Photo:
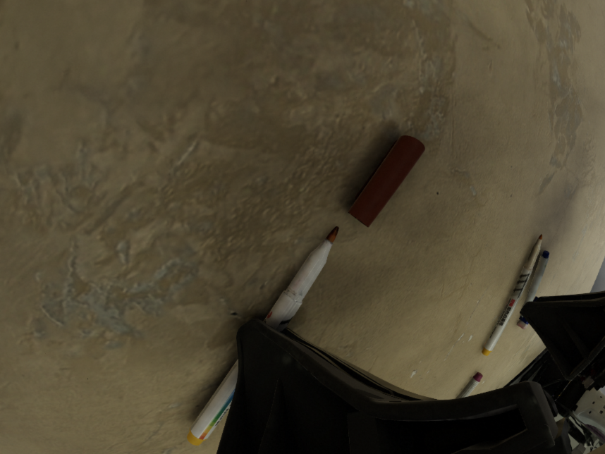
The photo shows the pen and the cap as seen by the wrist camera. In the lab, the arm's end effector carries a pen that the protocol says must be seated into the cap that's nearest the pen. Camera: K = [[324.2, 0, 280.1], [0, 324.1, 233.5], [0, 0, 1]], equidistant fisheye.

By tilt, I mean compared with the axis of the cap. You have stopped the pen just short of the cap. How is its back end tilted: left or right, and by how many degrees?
Right, 5°
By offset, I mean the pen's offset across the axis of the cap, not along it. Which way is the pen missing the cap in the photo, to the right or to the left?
It's missing it to the left.
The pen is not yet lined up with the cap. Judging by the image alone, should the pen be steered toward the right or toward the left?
Toward the right
